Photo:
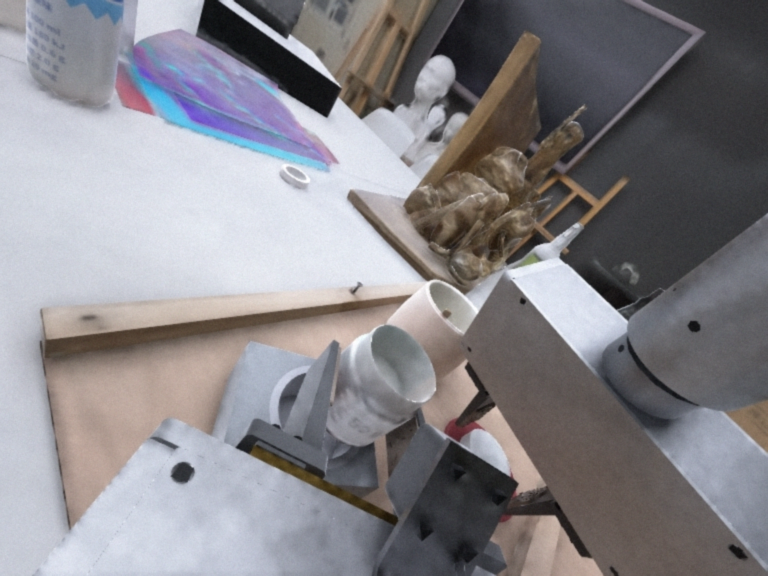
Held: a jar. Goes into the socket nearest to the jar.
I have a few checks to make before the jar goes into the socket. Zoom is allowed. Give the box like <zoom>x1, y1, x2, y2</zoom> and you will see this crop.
<zoom>220, 260, 450, 490</zoom>
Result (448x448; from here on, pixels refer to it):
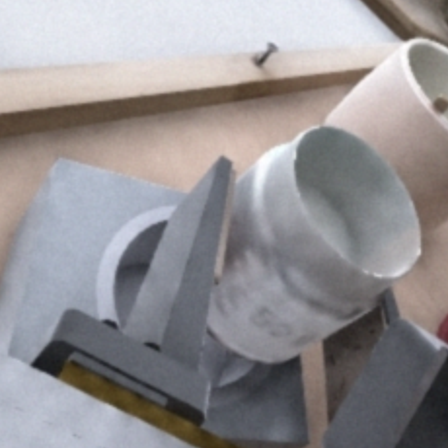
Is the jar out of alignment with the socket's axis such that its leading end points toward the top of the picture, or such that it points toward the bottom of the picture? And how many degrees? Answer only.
Up, 4°
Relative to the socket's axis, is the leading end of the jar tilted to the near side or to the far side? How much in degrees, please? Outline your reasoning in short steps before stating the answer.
Leading end at [252, 278]
50 mm back along its center line: [358, 197]
If it were straight, that would be at [348, 187]
The difference has a component of 1.3 px to the far side
At about 2.25 px/mm, that's 1.3 / 2.25 = 0.6 mm
Its rear end leans asin(0.6 / 50) = 1° that way, so its leading end points to the near side
So: Near side, 1°
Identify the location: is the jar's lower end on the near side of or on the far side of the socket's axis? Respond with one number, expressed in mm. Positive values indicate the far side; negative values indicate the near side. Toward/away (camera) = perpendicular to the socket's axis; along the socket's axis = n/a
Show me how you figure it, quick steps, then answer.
Leading end at [252, 278], socket at [198, 295]
Gap along the axis ≈ 12.6 mm
Pushed straight in, it lands at [231, 297]
Its miss has a component of 24.5 px to the far side
Scale that way ≈ 2.72 px/mm
Offset = 24.5 / 2.72 = 9.0 mm
So: 9.0
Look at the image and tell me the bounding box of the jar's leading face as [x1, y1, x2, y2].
[178, 203, 316, 365]
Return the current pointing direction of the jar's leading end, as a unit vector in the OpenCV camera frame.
[-0.62, 0.61, 0.49]
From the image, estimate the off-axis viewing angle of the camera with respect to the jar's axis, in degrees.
43°
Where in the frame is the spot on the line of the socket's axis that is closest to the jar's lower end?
[217, 275]
